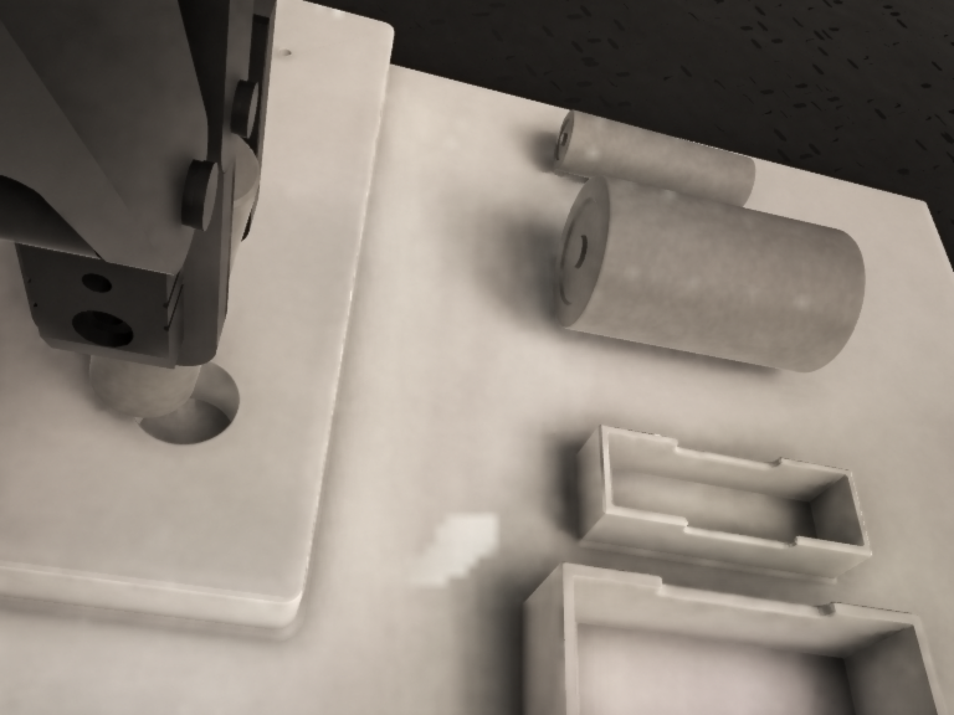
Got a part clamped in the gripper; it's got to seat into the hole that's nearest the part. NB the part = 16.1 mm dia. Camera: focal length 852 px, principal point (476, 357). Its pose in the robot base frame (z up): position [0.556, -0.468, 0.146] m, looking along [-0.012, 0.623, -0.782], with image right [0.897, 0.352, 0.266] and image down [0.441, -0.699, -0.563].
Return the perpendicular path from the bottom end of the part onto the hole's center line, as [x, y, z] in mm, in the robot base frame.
[7.2, 0.8, 0.0]
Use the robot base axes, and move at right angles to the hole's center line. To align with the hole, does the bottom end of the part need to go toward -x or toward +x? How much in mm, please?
+x, 7 mm
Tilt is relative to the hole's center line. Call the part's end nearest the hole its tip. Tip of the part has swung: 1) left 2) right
1
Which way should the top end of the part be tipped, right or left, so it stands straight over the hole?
It should be tipped left.
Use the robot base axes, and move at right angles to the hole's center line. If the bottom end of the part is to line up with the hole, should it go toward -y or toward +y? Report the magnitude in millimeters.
+y, 1 mm
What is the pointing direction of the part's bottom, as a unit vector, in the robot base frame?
[-0.14, -0.06, -0.99]
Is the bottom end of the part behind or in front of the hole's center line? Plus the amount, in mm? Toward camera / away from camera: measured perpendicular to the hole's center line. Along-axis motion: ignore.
Behind, 3 mm
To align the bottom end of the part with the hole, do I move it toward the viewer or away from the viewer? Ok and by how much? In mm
Toward, 3 mm
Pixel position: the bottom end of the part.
(143, 375)
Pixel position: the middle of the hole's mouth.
(185, 398)
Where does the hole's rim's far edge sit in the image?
(183, 356)
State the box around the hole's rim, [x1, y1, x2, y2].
[131, 356, 238, 443]
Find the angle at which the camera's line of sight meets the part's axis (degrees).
32.4°
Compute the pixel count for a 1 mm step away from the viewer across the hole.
5.2
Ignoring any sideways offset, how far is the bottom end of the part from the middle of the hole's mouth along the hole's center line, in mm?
2 mm
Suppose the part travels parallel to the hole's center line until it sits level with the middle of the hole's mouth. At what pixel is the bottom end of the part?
(143, 382)
